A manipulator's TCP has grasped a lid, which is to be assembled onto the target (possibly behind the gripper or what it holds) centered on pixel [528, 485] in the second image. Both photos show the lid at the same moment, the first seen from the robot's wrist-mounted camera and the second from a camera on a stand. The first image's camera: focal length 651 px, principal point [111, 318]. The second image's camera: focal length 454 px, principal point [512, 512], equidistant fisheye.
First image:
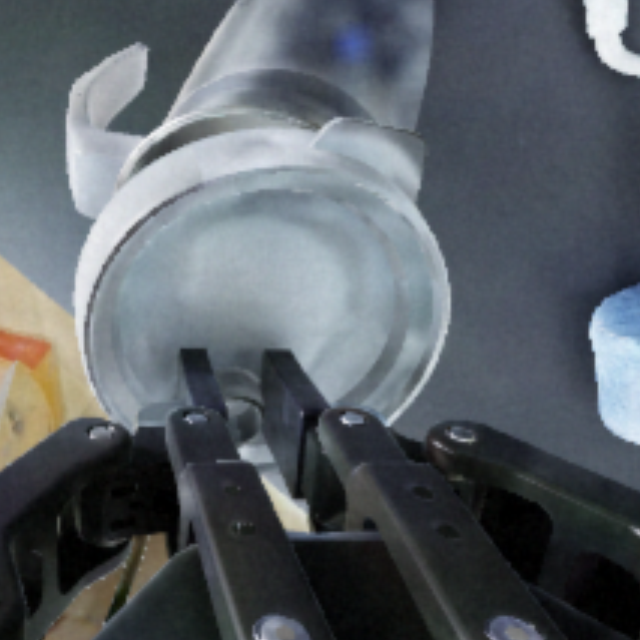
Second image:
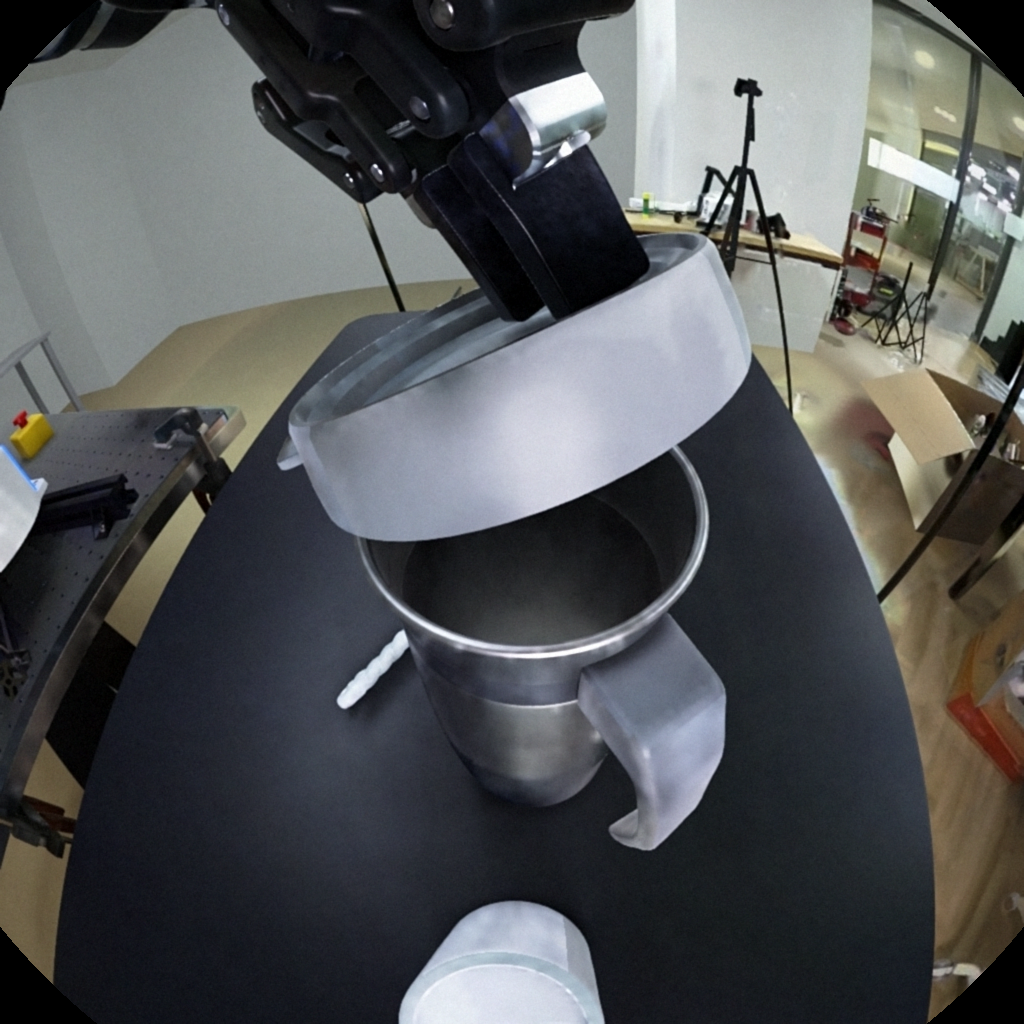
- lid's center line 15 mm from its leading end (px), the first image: [259, 330]
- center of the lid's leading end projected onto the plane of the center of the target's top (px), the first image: [263, 260]
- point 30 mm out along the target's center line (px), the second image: [524, 370]
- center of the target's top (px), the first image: [241, 245]
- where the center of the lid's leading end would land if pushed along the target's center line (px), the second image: [524, 462]
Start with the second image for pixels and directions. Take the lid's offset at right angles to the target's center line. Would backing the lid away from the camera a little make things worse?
Yes
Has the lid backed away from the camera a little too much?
Yes
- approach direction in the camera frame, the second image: [0.05, 0.67, 0.74]
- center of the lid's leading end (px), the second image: [521, 390]
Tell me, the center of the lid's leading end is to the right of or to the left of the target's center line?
left
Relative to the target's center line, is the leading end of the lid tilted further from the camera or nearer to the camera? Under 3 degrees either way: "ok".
nearer
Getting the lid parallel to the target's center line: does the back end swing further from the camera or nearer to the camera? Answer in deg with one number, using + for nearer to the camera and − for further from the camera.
13
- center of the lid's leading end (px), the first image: [248, 301]
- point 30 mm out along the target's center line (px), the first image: [215, 306]
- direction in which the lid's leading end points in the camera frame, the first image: [0.01, -0.49, 0.87]
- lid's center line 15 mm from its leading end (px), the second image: [492, 326]
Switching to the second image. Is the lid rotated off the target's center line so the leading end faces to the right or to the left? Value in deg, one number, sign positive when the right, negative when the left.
20
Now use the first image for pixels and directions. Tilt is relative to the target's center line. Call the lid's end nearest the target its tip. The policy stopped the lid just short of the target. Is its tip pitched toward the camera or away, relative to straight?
Its tip is pitched away from the camera.
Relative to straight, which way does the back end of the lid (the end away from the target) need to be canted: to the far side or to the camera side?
Far side
